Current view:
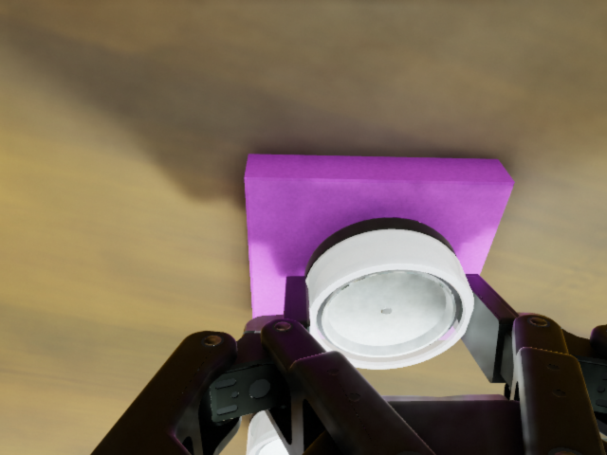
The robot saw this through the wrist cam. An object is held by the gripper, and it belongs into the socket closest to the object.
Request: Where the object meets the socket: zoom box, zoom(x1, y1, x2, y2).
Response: zoom(210, 80, 550, 420)
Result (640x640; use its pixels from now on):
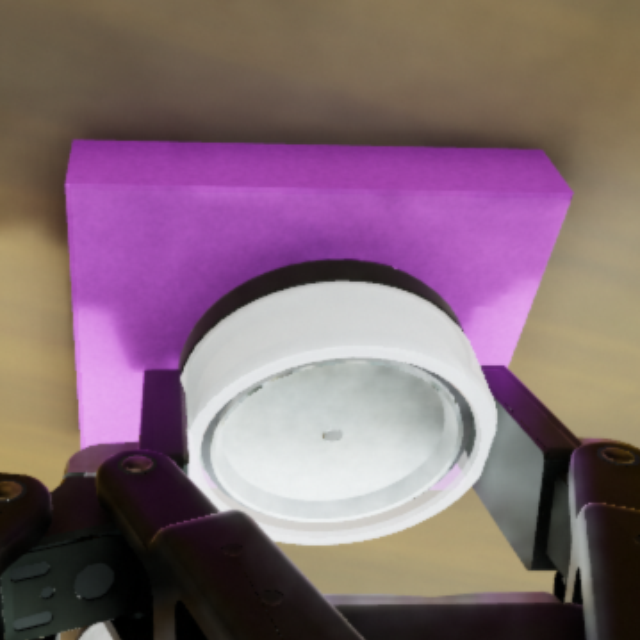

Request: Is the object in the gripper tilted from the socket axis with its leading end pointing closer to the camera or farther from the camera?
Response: Closer

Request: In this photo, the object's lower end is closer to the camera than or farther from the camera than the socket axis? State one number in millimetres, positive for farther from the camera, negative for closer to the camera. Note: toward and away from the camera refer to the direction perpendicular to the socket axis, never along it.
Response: -11.6

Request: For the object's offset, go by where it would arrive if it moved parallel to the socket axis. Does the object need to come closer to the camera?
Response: No.
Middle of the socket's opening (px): [321, 367]
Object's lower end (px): [318, 367]
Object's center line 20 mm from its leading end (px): [334, 444]
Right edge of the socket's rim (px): [459, 340]
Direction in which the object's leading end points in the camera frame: [-0.02, -0.64, 0.77]
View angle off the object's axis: 47 degrees
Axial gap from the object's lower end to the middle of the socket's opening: 11.5 mm
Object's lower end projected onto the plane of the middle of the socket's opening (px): [311, 330]
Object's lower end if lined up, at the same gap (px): [329, 404]
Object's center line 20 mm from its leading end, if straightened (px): [334, 442]
